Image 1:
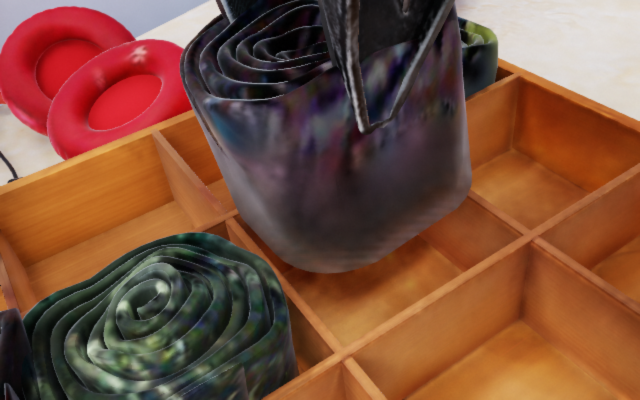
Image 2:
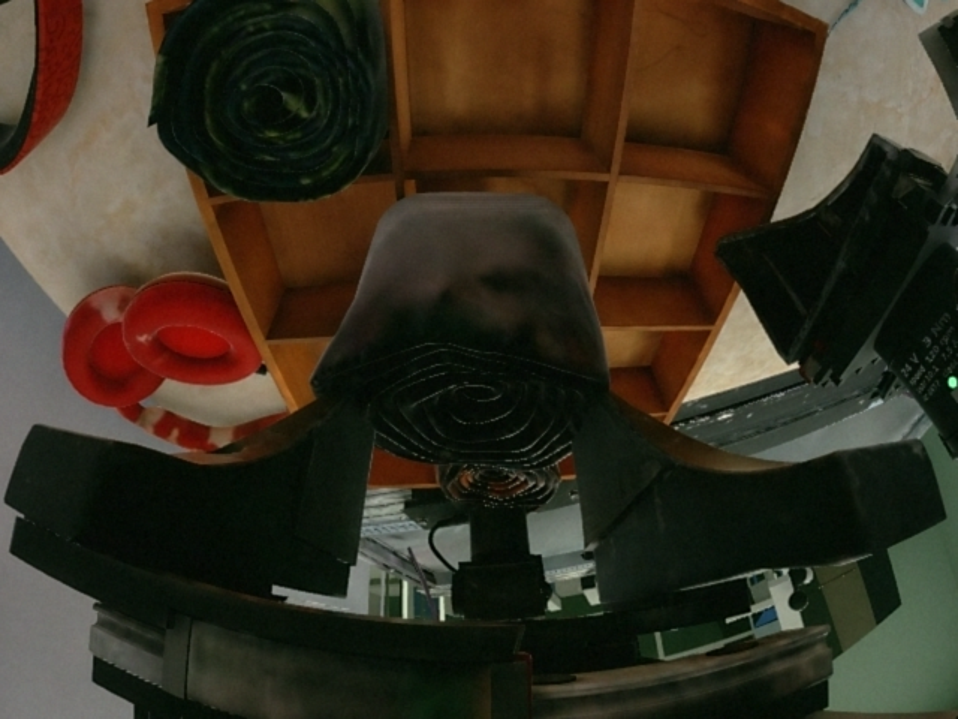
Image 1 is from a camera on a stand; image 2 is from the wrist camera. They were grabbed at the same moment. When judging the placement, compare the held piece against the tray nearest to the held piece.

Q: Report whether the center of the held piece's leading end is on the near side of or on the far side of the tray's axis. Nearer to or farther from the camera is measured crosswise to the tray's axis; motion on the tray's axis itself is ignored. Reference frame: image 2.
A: near side
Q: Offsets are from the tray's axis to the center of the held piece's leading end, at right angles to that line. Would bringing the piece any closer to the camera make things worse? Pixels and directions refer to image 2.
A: Yes
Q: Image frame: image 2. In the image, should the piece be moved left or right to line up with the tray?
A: Right
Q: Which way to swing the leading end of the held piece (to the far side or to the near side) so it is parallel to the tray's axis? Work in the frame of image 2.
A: far side
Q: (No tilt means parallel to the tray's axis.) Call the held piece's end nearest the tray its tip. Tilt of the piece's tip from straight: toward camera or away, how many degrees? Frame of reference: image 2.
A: Toward, 5°
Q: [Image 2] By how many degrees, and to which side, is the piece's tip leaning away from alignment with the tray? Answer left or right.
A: 5 degrees, right
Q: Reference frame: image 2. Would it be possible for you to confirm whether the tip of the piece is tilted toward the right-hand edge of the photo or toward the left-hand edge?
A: It is tilted toward the right-hand edge.
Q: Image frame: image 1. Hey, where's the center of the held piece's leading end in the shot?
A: (349, 186)
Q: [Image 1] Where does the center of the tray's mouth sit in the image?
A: (370, 224)
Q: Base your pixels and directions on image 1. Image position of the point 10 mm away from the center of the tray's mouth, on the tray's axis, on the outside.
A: (369, 205)
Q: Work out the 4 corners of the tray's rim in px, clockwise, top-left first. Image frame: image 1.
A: (230, 216), (388, 139), (526, 234), (344, 347)
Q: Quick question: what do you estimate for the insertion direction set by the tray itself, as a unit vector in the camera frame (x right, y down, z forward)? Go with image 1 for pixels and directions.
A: [0.11, 0.76, 0.64]
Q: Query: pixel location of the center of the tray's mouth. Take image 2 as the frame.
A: (505, 262)
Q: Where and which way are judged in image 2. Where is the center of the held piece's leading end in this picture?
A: (474, 274)
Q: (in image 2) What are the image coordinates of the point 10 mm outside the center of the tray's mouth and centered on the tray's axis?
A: (507, 275)
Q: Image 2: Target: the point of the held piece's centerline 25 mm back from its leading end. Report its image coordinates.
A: (473, 319)
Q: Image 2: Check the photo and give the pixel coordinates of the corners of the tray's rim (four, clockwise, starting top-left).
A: (403, 180), (609, 179), (579, 327), (420, 333)
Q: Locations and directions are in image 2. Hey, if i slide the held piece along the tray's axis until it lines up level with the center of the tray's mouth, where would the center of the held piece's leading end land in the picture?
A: (472, 261)
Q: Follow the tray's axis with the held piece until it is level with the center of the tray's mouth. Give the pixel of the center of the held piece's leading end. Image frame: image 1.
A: (351, 205)
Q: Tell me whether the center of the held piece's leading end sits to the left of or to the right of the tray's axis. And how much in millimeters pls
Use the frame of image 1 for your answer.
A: 7 mm left
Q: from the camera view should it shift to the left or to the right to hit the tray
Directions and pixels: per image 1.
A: to the right
